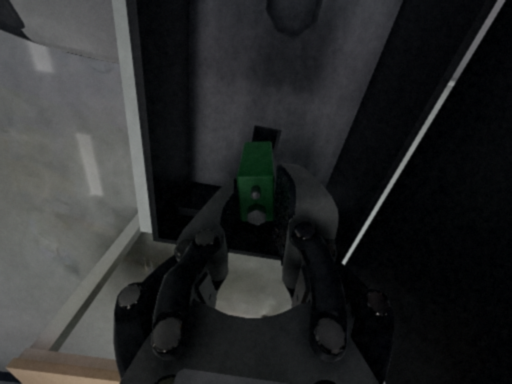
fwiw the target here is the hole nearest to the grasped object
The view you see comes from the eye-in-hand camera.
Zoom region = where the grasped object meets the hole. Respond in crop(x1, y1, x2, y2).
crop(220, 100, 350, 230)
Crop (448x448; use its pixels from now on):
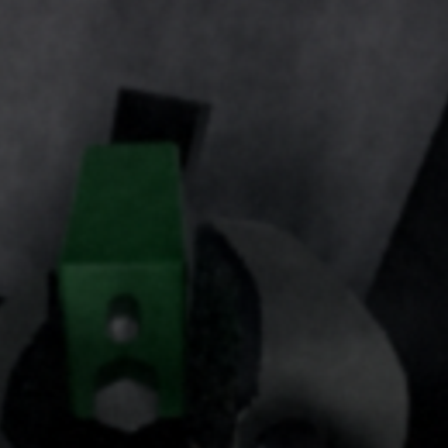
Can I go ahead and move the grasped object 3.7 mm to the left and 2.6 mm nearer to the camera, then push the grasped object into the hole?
Not yet. That move goes the wrong way. Turn the grasped object 12° clockwise, as seen from its back end. Shift the grasped object 3.7 mm to the right and 2.6 mm nearer to the camera. Then slide it straight in.
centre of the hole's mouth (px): (152, 163)
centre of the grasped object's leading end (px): (132, 210)
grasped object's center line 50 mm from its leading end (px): (125, 347)
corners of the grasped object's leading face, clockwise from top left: (82, 142), (178, 140), (177, 272), (91, 274)
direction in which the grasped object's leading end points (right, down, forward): [0.03, -0.54, 0.84]
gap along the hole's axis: 20.6 mm
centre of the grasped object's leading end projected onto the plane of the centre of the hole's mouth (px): (135, 173)
